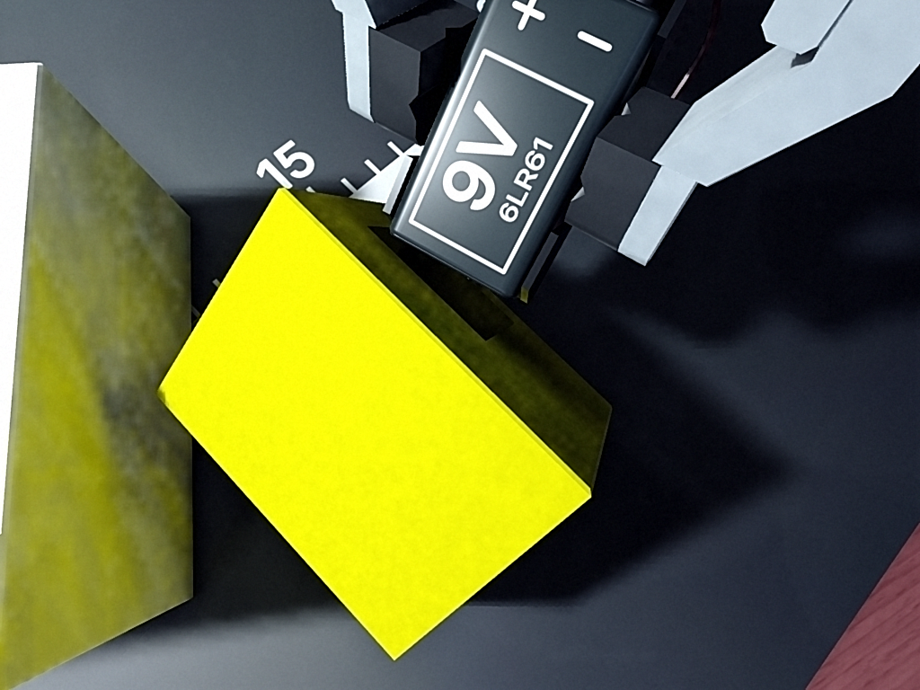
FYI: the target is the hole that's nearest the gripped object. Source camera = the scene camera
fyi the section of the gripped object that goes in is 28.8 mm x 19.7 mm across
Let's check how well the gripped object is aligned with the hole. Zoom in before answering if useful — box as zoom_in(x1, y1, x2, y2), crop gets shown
zoom_in(200, 0, 690, 490)
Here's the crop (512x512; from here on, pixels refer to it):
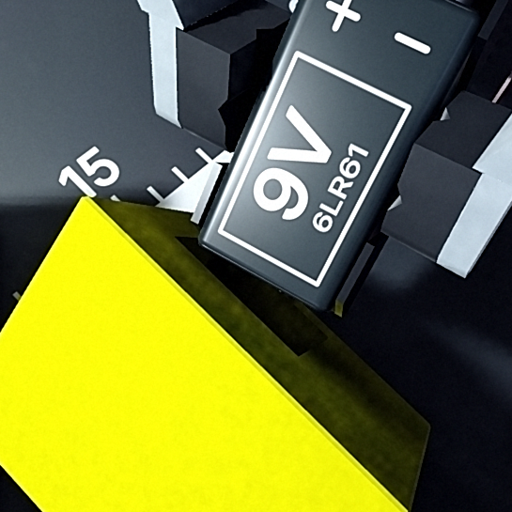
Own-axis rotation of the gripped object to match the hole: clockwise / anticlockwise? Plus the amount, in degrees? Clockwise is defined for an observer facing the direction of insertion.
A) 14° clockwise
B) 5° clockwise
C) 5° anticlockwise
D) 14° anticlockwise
B
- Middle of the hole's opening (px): [257, 291]
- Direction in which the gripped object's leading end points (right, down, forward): [-0.43, 0.84, 0.34]
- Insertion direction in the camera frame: [-0.62, 0.70, 0.37]
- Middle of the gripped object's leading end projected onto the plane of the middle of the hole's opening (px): [257, 297]
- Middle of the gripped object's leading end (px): [270, 280]
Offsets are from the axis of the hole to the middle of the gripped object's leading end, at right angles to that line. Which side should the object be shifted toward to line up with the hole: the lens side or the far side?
the far side
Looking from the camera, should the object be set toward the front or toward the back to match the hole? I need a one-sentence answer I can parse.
It should be set toward the back.
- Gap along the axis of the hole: 4 mm
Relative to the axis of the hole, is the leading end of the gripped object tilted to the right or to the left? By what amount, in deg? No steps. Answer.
13° right
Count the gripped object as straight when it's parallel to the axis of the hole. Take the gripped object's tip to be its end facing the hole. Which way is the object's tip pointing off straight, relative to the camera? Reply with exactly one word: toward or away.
toward
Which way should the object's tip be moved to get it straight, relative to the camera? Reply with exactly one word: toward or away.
away
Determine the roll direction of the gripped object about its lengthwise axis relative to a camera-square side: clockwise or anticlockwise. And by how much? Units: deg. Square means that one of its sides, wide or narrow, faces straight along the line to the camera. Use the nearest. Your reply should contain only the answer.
12° clockwise
